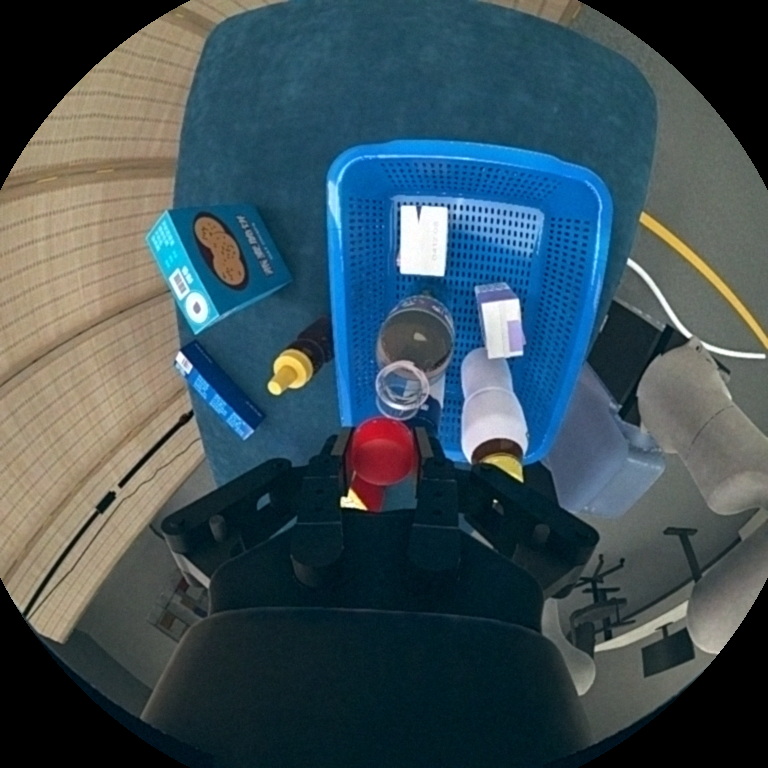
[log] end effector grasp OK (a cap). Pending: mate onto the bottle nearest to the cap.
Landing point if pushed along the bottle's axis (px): (392, 413)
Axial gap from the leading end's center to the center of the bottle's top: 26.1 mm
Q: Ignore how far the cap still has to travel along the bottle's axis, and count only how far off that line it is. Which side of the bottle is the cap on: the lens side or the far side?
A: the far side
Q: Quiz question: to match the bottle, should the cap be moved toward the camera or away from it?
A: Toward it
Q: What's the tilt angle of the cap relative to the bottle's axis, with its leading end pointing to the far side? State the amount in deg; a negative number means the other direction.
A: 12
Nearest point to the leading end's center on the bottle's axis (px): (387, 432)
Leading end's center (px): (383, 443)
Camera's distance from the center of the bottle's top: 16.7 cm
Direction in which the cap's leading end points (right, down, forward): [0.01, -0.37, 0.93]
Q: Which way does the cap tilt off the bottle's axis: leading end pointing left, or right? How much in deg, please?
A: 9° left
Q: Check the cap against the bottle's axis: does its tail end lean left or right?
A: Right
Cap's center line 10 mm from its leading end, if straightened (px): (378, 456)
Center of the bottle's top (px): (397, 402)
